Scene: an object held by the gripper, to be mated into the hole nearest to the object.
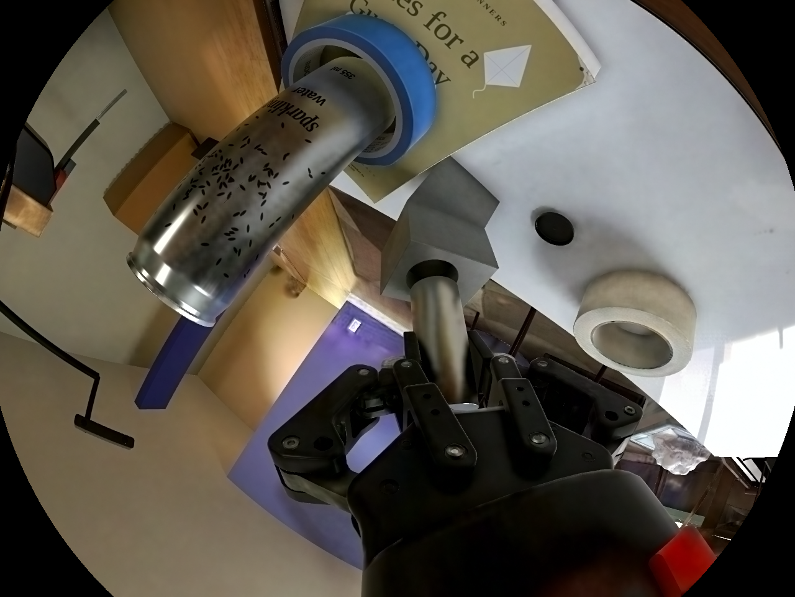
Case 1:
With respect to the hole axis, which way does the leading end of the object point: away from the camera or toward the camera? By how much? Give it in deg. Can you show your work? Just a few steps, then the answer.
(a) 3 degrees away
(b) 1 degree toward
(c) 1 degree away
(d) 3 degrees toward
Leading end at (434, 291)
50 mm back along its center line: (443, 363)
If it were straight, that would be at (442, 361)
The difference has a component of 1.9 px away from the camera
At about 0.75 px/mm, that's 1.9 / 0.75 = 2.5 mm
Its tail end leans asin(2.5 / 50) = 3° that way, so its leading end points toward the camera
Final answer: d
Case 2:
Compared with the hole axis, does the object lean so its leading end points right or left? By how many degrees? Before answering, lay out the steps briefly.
Leading end at (434, 291)
50 mm back along its center line: (443, 363)
If it were straight, that would be at (442, 361)
The difference has a component of 1.1 px right
At about 1.8 px/mm, that's 1.1 / 1.8 = 0.6 mm
Its tail end leans asin(0.6 / 50) = 1° that way, so its leading end points left
Final answer: left, 1 degree
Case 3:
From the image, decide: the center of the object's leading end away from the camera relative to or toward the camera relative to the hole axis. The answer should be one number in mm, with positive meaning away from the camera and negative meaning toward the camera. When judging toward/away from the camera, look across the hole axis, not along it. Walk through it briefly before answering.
Leading end at (434, 291), hole at (432, 278)
Gap along the axis ≈ 5.0 mm
Pushed straight in, it lands at (433, 285)
Its miss has a component of 7.2 px away from the camera
Scale that way ≈ 1.01 px/mm
Offset = 7.2 / 1.01 = 7.1 mm
Final answer: 7.1
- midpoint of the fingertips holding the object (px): (439, 344)
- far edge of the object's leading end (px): (435, 305)
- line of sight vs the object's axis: 54 degrees
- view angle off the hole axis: 48 degrees
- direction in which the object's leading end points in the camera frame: [-0.04, -0.81, 0.58]
